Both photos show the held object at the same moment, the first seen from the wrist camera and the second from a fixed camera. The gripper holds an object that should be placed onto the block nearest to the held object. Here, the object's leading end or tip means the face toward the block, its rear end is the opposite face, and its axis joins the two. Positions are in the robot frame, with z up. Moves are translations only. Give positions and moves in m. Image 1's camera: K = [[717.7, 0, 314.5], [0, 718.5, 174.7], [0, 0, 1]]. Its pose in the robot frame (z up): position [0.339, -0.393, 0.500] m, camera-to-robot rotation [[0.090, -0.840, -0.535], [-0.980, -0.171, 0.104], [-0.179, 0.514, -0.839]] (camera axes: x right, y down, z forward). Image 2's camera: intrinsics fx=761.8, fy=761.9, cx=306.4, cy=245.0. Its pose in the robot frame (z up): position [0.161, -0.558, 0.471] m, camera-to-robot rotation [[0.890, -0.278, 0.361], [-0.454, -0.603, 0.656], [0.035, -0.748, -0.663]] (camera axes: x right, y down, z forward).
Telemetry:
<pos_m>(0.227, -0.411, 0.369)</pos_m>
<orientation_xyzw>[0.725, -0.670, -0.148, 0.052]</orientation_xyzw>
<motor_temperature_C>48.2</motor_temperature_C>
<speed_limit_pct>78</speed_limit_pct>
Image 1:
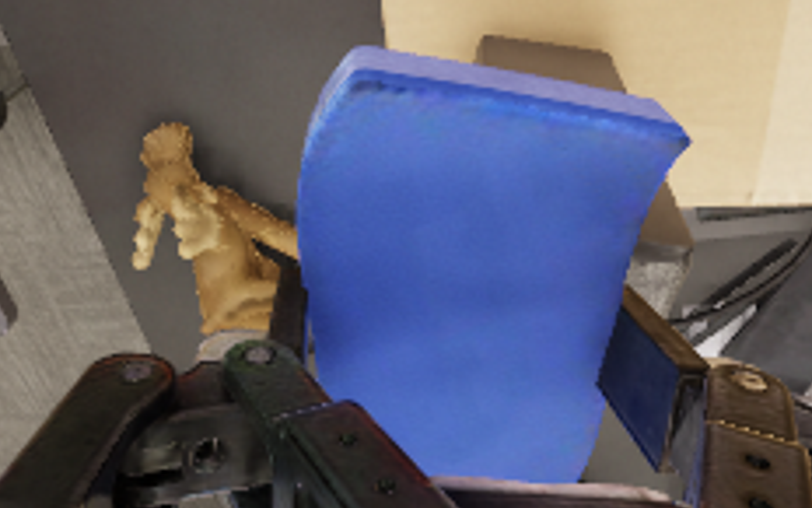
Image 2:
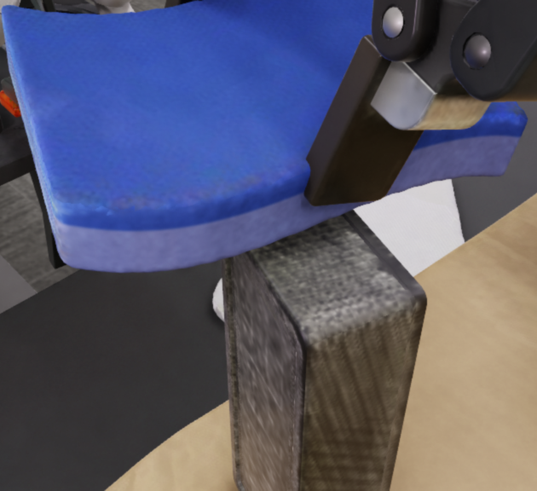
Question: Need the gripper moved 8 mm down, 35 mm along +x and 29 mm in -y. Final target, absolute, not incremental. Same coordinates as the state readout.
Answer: (0.262, -0.440, 0.361)
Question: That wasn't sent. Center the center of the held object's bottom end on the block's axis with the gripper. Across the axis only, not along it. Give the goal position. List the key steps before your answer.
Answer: Now at (0.227, -0.411, 0.369)
Move by (-0.001, -0.031, 0.000)
x: 0.227 - 0.001 = 0.226
y: -0.411 - 0.031 = -0.442
z: 0.369 + 0.000 = 0.369
Answer: (0.226, -0.442, 0.369)
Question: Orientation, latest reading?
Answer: [0.725, -0.670, -0.148, 0.052]
